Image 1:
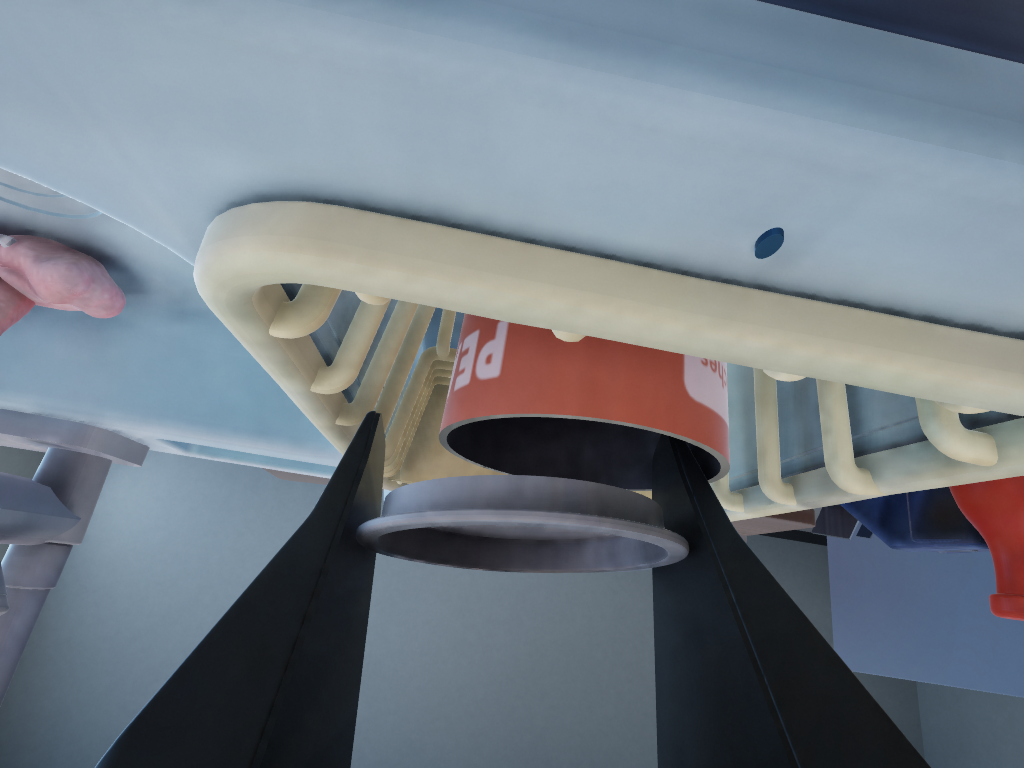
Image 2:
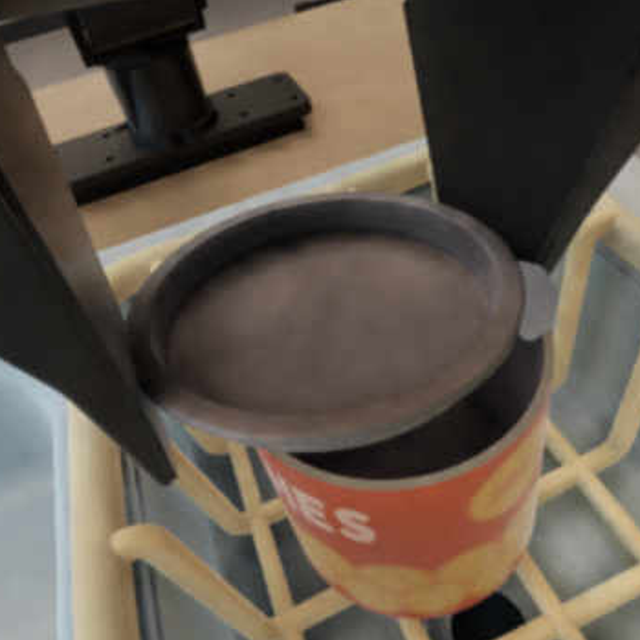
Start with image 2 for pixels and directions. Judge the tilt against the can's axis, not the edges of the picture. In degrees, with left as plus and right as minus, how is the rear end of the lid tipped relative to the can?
-3.2°

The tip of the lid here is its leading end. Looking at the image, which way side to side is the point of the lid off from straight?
Left

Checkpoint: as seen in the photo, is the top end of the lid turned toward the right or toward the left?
right

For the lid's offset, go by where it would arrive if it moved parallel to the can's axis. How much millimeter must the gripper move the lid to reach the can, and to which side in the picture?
10 mm to the right

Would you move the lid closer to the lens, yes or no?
No

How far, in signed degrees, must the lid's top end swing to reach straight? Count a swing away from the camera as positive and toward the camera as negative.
-7.1°

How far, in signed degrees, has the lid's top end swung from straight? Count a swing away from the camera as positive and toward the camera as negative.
+7.1°
